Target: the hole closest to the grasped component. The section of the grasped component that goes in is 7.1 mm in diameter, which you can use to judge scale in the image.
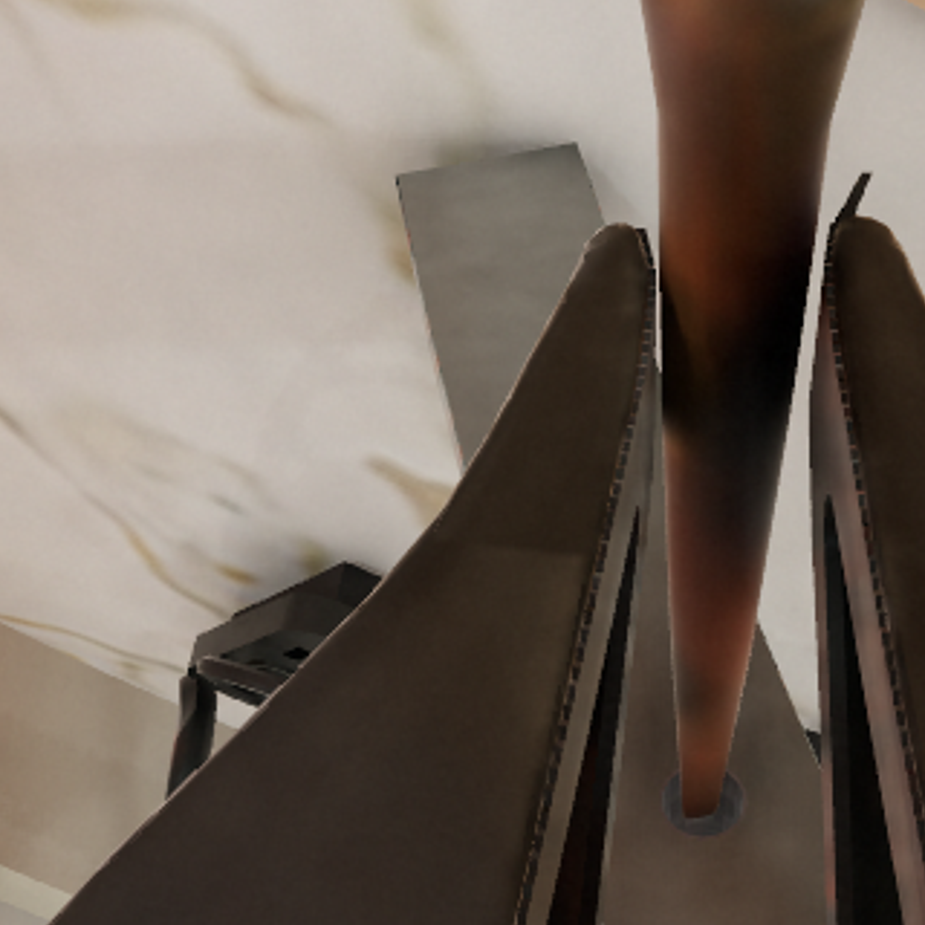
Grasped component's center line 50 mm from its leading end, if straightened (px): [709, 649]
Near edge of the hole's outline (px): [700, 836]
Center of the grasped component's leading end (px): [700, 815]

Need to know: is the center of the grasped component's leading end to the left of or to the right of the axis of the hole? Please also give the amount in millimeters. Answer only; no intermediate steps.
Left, 0.2 mm

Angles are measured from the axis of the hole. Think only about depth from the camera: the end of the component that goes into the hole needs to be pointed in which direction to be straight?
Away from the camera

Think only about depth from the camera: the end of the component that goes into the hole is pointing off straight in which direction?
Toward the camera

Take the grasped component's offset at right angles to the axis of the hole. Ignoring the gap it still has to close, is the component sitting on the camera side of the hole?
Yes

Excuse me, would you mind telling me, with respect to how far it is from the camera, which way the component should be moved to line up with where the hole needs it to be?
Farther from the camera

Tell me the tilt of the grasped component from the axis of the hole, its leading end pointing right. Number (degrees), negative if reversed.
0
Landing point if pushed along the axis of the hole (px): [699, 818]
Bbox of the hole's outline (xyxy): [662, 765, 743, 836]
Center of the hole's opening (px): [702, 800]
